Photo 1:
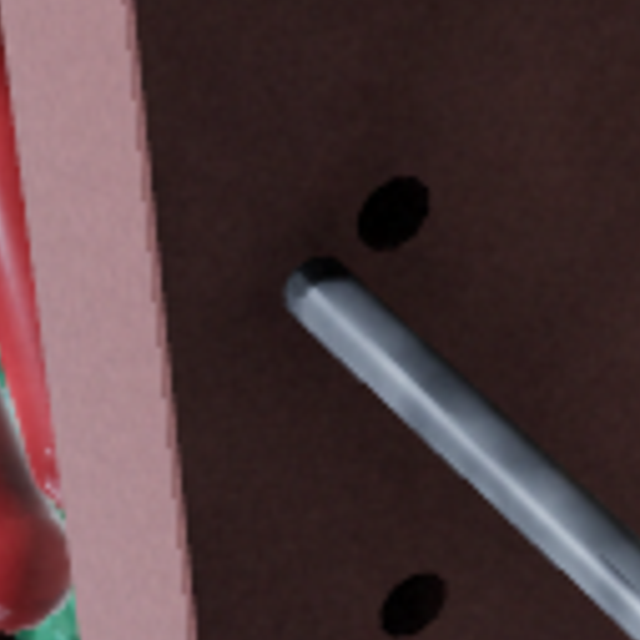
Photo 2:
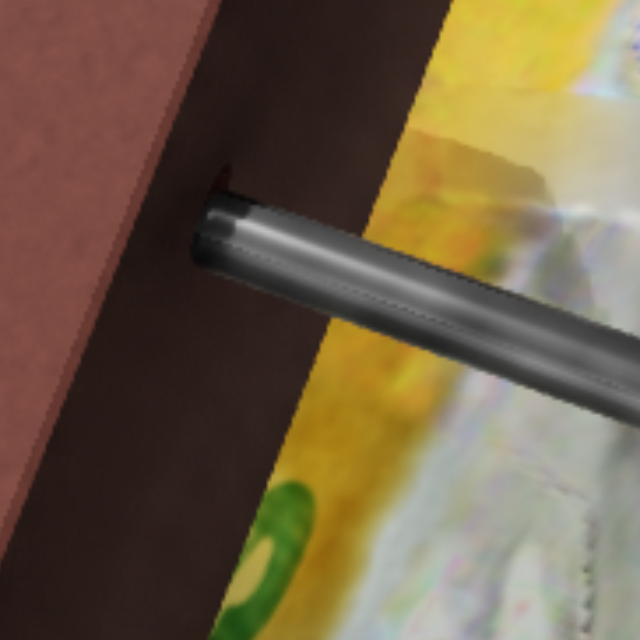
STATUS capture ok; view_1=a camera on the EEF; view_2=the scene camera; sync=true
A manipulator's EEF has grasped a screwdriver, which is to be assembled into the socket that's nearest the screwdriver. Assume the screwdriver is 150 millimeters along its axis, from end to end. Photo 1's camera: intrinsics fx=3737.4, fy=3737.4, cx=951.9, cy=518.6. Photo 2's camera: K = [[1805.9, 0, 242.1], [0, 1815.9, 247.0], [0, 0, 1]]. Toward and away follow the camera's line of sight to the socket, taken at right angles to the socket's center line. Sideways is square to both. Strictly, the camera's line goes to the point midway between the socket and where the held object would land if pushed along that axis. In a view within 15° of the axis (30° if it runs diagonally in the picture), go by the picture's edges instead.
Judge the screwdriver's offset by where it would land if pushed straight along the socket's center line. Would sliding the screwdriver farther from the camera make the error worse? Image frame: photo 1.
No
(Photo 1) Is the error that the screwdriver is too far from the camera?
No
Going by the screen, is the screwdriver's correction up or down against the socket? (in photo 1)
The correction is up on the screen.
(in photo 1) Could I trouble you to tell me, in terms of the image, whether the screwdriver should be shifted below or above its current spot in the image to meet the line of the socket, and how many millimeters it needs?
Above, 8 mm
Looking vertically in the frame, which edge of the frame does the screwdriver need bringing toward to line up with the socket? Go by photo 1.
The top edge
